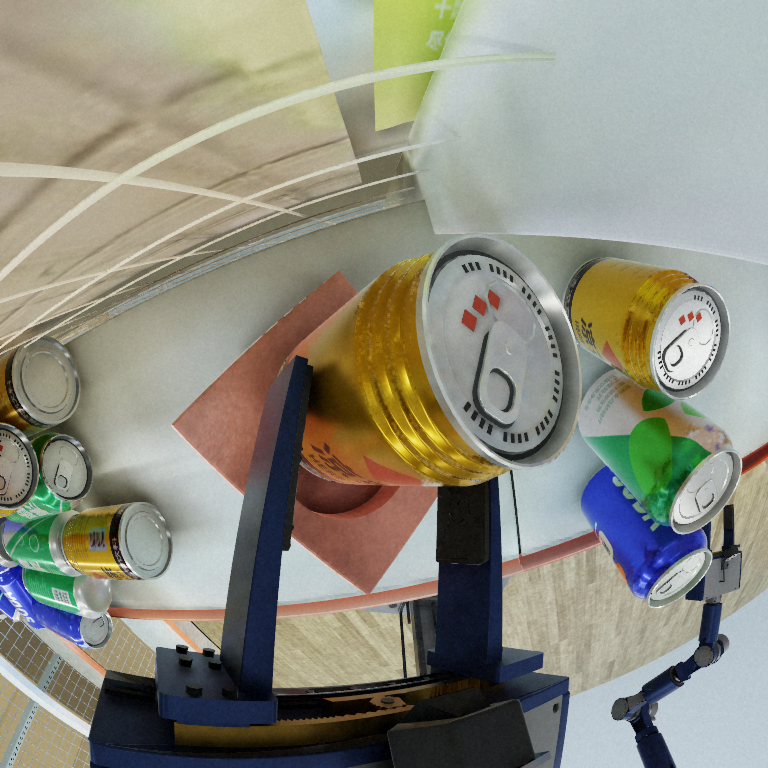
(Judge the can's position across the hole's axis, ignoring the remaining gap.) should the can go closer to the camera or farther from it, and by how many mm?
farther from the camera, 1.8 mm
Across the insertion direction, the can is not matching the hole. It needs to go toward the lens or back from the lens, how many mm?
Back from the lens, 1.8 mm.
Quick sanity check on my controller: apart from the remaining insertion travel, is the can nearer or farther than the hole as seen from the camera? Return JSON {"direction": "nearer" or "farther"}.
{"direction": "nearer"}
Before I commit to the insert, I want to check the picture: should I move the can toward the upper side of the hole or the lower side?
Move it toward the lower side in the picture.
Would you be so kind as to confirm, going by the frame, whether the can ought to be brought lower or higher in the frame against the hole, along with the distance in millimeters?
Lower, 15.3 mm
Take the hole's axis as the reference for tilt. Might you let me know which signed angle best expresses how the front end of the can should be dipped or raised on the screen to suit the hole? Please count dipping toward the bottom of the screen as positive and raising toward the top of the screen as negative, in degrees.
-4°
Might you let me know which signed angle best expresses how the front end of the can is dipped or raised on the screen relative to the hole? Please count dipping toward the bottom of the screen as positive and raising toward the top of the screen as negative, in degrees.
+4°
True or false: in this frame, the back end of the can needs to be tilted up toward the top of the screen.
False
